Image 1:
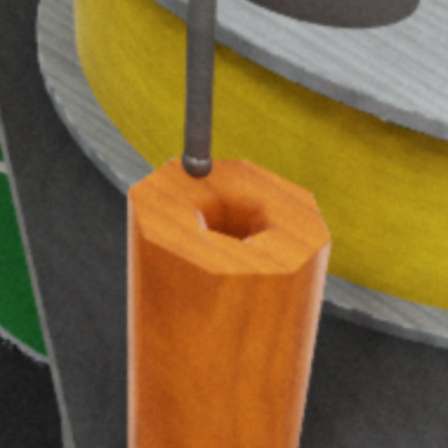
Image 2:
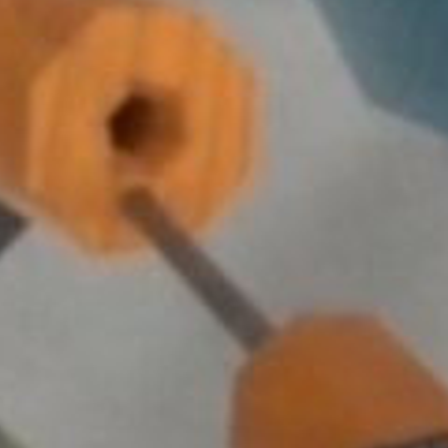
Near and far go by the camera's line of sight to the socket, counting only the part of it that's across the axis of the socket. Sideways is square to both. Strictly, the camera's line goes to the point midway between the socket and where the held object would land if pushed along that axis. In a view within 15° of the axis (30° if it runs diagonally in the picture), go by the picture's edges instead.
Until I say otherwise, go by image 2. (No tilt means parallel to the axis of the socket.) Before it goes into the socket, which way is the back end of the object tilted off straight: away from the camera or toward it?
The back end is tilted 3° toward the camera.
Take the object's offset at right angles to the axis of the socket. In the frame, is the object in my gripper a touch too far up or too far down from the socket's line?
down
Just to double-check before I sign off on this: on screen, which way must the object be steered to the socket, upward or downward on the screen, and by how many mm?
Upward, 5.8 mm
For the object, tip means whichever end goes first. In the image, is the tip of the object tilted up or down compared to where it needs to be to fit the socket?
up
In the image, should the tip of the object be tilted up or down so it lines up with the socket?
down
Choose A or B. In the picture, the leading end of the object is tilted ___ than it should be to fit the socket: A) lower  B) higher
B
